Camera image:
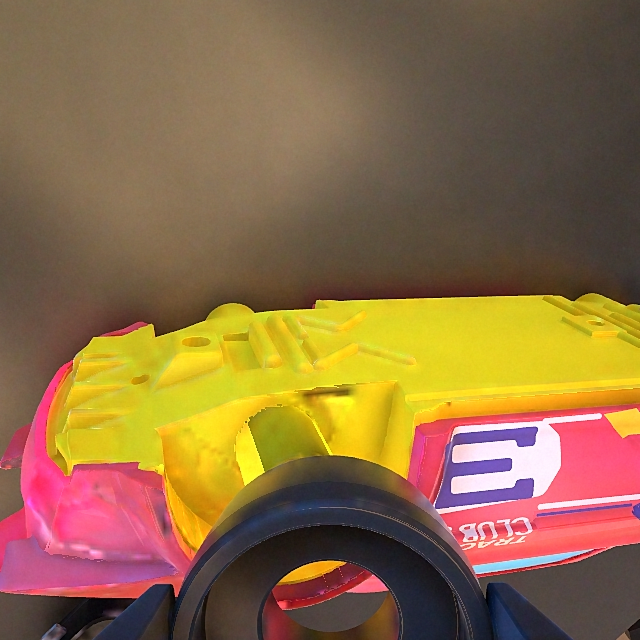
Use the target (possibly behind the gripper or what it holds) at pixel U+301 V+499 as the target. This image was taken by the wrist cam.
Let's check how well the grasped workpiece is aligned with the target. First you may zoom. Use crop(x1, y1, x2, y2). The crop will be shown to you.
crop(130, 270, 500, 640)
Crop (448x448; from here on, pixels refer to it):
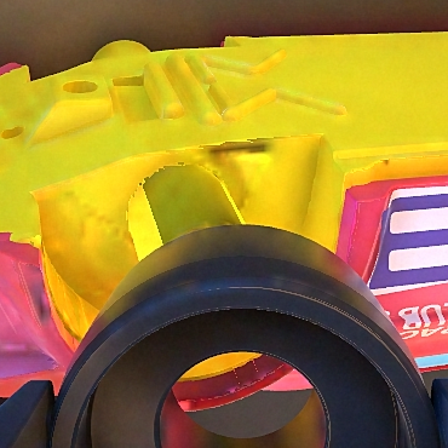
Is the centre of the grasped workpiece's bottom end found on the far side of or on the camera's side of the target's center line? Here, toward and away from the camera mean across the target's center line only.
far side
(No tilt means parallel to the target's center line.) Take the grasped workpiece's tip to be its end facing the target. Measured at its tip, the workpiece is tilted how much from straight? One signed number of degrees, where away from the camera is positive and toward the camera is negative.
+15°
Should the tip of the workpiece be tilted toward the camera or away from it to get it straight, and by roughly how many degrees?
Toward the camera, 15°
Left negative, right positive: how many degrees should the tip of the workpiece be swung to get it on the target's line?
-11°
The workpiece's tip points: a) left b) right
b
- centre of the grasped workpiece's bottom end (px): (242, 368)
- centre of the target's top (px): (207, 278)
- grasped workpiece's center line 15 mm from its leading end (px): (242, 430)
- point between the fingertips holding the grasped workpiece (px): (242, 419)
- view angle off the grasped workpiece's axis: 29°
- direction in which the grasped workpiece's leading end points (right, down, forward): [0.01, -0.14, 0.99]
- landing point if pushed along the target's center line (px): (209, 288)
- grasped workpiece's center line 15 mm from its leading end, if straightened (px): (273, 446)
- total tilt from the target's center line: 19°
